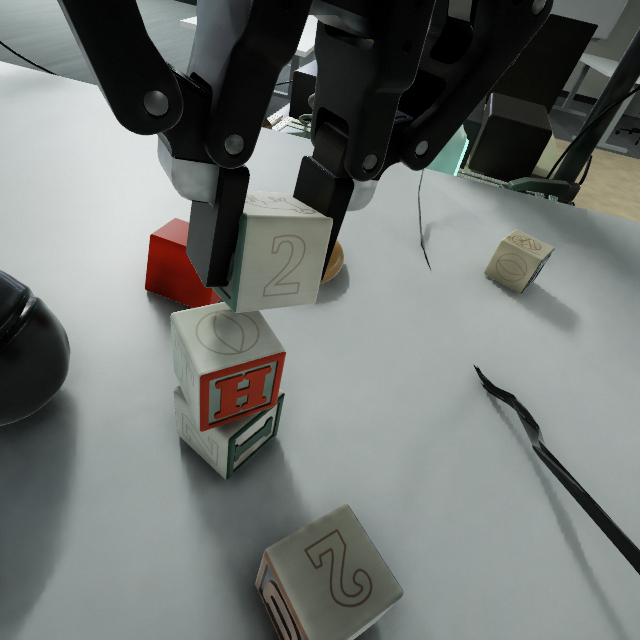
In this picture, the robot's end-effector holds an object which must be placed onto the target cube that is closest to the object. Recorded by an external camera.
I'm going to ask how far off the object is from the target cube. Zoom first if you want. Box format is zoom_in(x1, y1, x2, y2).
zoom_in(100, 140, 400, 440)
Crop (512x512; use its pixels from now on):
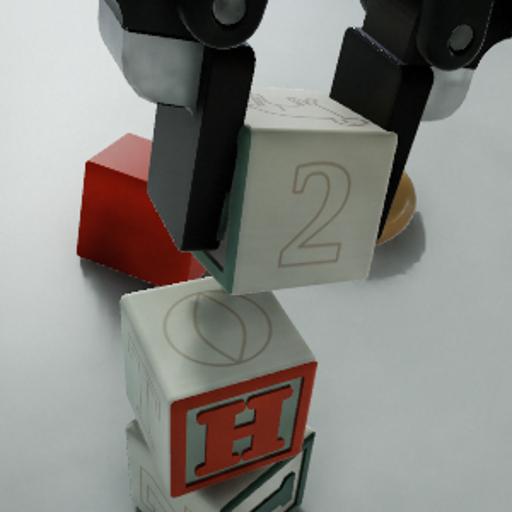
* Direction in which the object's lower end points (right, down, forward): [-0.20, 0.87, 0.45]
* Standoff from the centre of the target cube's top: 0.89 cm
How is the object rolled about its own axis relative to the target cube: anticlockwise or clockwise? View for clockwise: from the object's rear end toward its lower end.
Anticlockwise
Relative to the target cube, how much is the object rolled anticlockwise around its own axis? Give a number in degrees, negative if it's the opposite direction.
+1.9
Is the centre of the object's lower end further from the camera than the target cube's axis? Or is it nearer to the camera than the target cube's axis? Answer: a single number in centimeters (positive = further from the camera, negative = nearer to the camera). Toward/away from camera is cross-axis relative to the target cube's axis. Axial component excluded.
+1.23
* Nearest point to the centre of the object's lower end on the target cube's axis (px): (220, 292)
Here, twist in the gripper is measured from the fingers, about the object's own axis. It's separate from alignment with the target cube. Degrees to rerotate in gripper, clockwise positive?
+2.9°
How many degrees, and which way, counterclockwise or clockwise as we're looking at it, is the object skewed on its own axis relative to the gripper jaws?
2.9 degrees counterclockwise
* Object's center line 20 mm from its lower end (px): (281, 160)
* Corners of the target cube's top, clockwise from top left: (117, 292), (256, 263), (321, 360), (169, 405)
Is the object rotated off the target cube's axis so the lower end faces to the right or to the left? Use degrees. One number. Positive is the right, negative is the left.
-2.5
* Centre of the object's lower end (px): (267, 255)
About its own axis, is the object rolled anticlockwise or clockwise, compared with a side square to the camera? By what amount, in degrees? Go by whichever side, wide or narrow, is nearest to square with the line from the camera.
Anticlockwise, 31.1°
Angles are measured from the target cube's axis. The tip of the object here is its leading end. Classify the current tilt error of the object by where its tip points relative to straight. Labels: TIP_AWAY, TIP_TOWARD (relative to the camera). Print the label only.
TIP_TOWARD
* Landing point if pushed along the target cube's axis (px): (264, 288)
